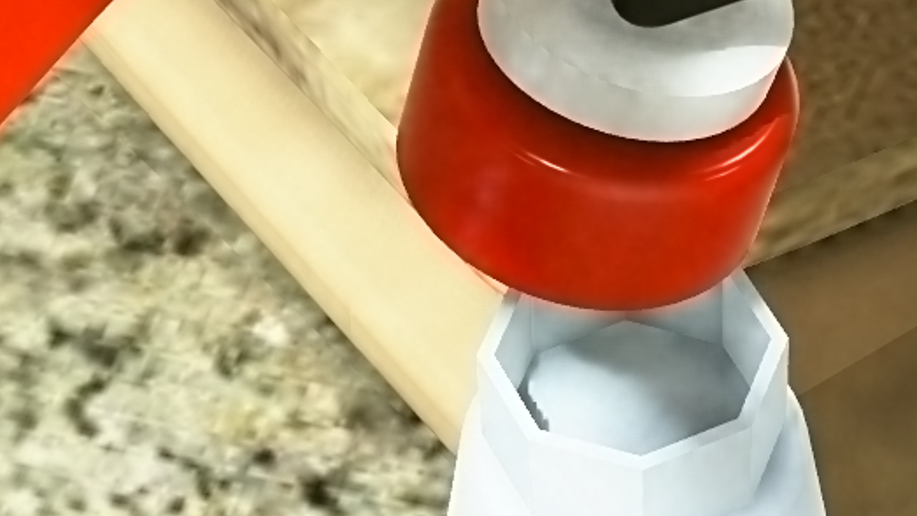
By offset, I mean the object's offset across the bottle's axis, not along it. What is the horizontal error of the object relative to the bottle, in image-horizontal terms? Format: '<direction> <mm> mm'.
left 4.3 mm
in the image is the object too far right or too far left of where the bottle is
too far left
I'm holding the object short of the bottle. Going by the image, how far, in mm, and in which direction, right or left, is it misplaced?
4.3 mm, left
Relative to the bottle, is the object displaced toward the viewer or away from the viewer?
Away from the viewer
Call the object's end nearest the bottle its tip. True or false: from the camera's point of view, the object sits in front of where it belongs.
False
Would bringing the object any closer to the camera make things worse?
No
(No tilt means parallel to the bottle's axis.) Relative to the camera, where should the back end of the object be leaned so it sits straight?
Toward the camera
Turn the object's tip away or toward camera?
away
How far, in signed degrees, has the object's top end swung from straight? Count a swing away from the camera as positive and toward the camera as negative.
+4°
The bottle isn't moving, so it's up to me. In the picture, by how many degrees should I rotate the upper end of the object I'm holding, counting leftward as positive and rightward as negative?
14°
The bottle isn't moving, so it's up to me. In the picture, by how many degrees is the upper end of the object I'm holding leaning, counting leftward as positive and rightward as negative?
-14°
